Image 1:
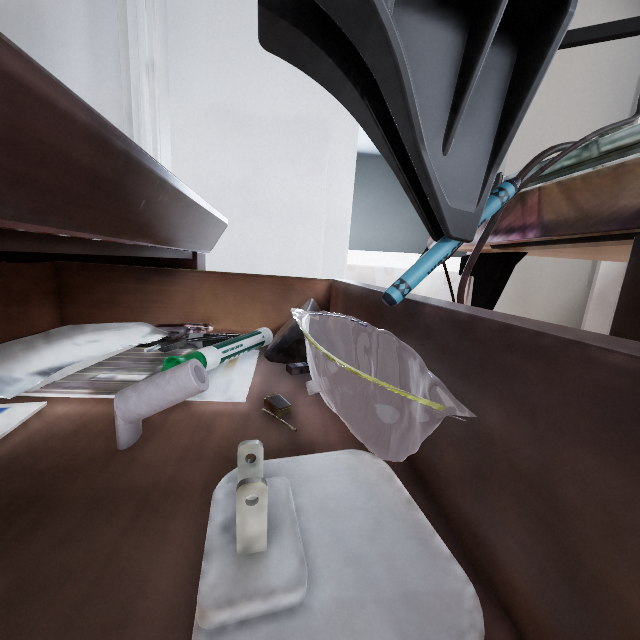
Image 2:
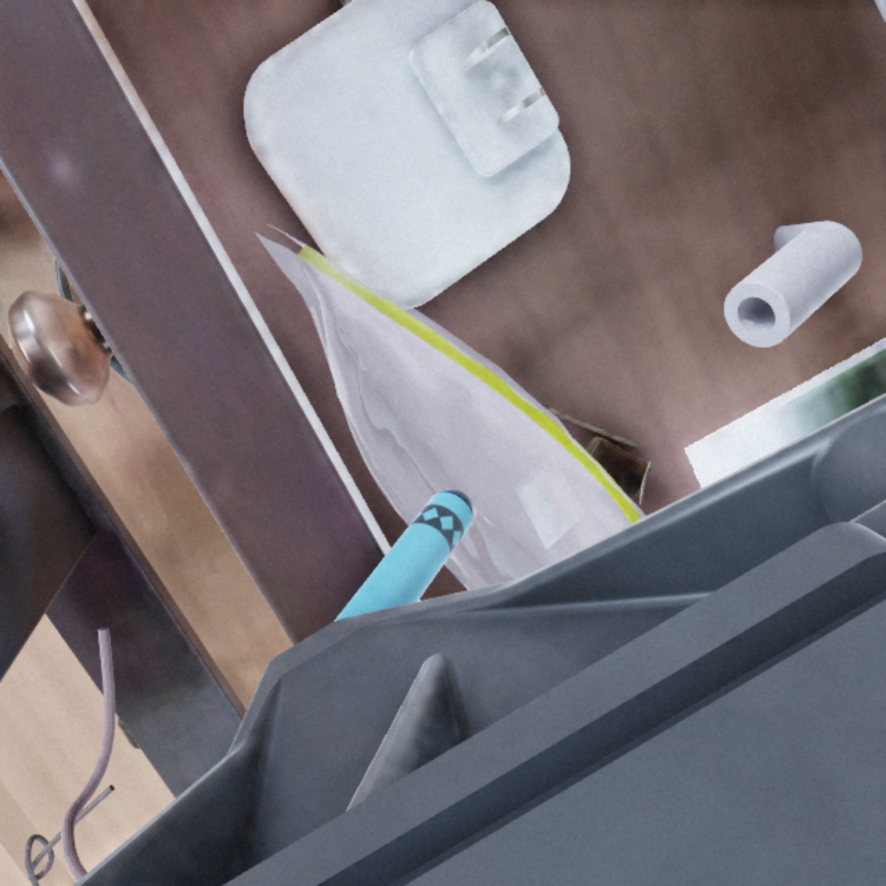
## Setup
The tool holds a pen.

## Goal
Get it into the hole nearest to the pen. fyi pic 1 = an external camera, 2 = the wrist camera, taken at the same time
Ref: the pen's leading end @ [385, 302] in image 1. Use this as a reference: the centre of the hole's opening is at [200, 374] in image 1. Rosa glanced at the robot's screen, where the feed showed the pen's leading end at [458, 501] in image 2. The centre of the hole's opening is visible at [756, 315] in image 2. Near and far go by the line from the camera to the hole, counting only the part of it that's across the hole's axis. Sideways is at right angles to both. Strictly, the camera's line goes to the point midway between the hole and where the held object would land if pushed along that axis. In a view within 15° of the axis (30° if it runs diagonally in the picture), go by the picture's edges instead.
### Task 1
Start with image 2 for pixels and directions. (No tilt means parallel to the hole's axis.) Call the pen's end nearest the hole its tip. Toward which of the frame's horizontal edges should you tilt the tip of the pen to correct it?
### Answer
Toward the bottom edge

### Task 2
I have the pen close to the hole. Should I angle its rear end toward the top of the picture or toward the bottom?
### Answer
Top

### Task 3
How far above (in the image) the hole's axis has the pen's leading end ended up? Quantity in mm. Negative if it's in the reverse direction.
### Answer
9

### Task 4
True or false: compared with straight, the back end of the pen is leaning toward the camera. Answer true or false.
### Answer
true
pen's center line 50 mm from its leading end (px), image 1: [466, 226]
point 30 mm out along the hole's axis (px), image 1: [261, 347]
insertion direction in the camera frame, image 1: [-0.91, 0.41, -0.04]
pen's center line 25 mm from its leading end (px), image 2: [385, 598]
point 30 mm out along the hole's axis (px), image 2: [681, 380]
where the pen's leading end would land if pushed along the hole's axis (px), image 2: [731, 281]
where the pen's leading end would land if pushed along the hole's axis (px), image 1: [196, 387]

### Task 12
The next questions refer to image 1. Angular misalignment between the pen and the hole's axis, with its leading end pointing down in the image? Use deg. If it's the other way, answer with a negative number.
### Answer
19
